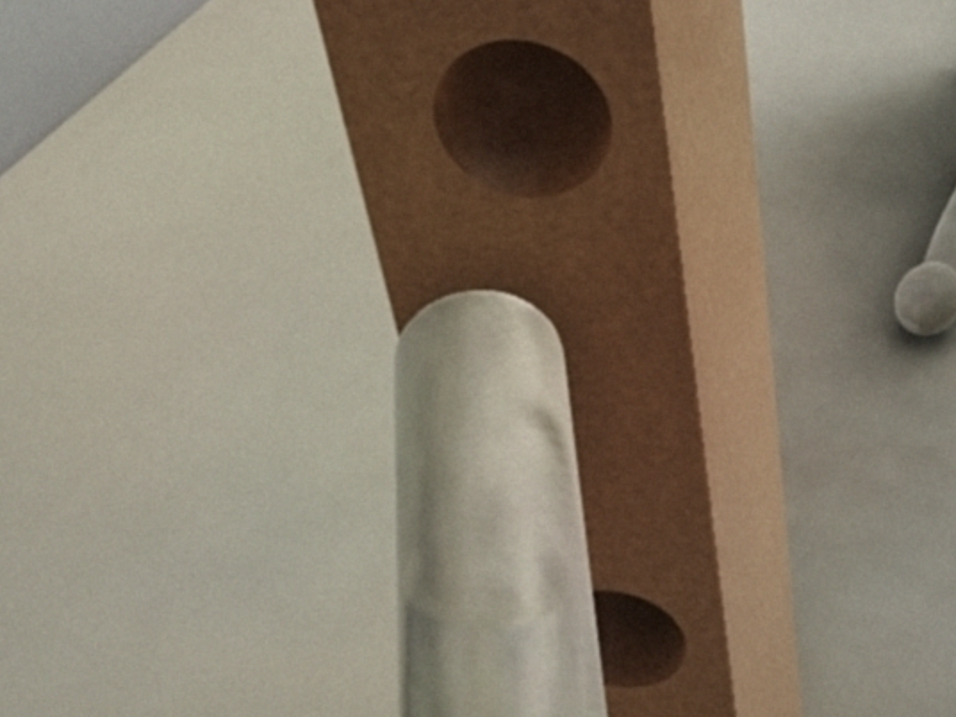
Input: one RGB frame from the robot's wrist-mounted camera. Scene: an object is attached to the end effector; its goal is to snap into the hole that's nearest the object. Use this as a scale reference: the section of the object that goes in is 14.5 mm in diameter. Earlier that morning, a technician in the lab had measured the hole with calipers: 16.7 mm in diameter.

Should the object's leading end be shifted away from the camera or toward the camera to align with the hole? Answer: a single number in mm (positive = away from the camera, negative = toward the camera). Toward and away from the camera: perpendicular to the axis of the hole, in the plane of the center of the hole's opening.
-8.6

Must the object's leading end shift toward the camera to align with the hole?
Yes

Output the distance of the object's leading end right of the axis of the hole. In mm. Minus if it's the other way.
3.1

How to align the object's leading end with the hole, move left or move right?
Left

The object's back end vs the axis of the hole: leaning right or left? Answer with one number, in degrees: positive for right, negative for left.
15

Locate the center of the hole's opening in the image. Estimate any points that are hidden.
(522, 121)

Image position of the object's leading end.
(477, 342)

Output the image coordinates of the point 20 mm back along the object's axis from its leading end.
(488, 510)

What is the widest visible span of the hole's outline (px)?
183 px

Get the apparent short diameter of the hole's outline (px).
153 px

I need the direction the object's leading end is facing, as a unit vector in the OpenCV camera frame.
[-0.05, -0.69, 0.72]

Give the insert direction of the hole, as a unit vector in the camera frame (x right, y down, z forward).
[0.22, -0.66, 0.72]

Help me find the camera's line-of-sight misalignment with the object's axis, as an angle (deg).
41°

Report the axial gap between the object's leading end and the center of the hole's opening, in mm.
21.1 mm

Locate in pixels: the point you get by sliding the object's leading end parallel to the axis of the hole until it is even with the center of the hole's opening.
(526, 204)
